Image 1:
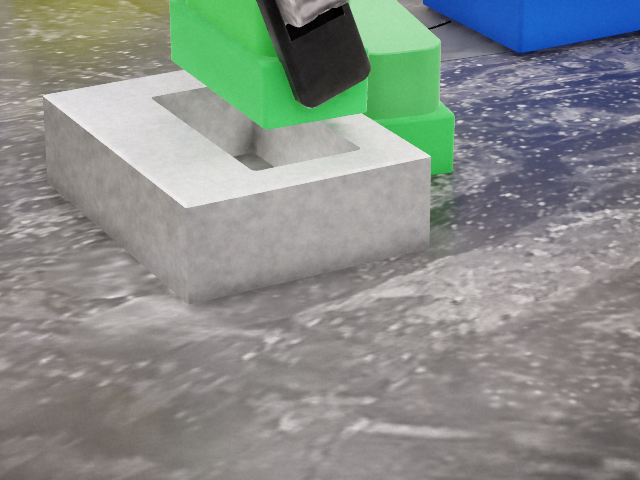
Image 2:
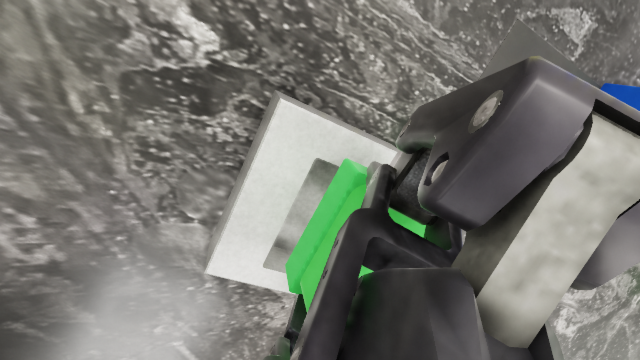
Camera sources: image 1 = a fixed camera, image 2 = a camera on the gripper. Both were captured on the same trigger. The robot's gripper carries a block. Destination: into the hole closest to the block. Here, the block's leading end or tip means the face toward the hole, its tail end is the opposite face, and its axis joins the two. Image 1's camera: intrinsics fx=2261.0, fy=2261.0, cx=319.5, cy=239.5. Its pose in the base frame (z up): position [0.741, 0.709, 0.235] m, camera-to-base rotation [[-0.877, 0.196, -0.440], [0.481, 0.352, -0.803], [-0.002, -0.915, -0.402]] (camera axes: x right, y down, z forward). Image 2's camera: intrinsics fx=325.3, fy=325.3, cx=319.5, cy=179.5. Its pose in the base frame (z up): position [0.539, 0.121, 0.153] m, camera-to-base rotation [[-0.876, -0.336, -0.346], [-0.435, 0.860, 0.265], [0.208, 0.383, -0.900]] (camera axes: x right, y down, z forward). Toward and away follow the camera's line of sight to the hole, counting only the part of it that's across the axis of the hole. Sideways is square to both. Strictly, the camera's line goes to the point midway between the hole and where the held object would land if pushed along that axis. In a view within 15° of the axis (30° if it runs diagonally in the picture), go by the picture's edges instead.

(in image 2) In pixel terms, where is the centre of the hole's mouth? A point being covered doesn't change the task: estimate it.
x=316, y=224
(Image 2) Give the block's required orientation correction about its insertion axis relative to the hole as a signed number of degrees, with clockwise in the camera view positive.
-1.6°
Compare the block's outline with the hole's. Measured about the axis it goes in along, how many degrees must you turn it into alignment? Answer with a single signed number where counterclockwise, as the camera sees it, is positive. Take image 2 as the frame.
+1.6 degrees
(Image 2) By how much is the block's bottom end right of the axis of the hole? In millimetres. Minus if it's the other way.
+10.7
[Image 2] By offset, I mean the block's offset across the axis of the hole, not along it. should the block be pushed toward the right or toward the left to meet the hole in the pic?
toward the left
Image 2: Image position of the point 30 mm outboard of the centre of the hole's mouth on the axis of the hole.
x=330, y=260
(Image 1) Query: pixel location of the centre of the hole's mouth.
x=252, y=122
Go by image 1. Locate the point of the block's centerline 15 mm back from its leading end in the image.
x=266, y=34
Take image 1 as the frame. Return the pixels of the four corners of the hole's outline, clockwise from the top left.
x=149, y=97, x=252, y=78, x=362, y=149, x=253, y=171
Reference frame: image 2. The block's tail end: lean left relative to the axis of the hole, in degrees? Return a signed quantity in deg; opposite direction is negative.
0.0
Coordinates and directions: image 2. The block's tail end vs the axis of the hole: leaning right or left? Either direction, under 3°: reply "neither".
neither
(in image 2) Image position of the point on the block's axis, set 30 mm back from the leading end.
x=360, y=262
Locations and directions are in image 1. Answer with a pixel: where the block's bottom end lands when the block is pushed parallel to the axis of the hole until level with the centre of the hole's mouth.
x=266, y=109
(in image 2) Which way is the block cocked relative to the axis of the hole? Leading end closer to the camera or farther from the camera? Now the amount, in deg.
Closer, 0.6°
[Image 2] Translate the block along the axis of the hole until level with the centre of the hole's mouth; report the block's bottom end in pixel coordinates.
x=336, y=217
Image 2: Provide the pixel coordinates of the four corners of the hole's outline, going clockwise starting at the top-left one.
x=315, y=156, x=374, y=180, x=317, y=281, x=261, y=267
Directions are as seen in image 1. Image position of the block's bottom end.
x=266, y=85
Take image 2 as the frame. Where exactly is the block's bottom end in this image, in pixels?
x=340, y=225
